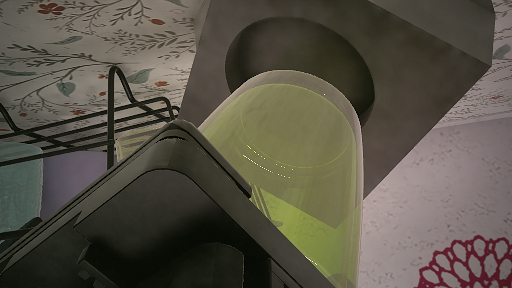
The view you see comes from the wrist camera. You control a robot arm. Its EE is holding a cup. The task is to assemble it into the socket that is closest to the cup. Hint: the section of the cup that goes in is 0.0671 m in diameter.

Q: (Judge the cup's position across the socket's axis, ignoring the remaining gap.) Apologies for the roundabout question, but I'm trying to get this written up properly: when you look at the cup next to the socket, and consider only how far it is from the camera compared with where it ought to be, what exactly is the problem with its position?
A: It's too far from the camera
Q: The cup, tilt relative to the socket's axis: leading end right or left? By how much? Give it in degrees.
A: left, 3°
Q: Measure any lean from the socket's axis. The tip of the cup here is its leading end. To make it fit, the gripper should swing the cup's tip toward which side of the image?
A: Right
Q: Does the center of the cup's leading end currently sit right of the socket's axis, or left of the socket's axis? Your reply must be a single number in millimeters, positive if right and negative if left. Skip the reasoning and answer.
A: 7.2
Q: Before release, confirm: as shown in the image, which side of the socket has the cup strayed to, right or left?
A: Right
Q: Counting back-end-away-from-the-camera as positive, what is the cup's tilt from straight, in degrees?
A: -3 degrees
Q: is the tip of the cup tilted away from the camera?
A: yes
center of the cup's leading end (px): [294, 124]
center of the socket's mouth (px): [296, 87]
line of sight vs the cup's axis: 41°
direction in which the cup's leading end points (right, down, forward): [0.31, -0.64, 0.70]
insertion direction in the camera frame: [0.37, -0.66, 0.66]
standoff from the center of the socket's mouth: 3.8 mm
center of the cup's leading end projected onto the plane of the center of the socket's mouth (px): [297, 119]
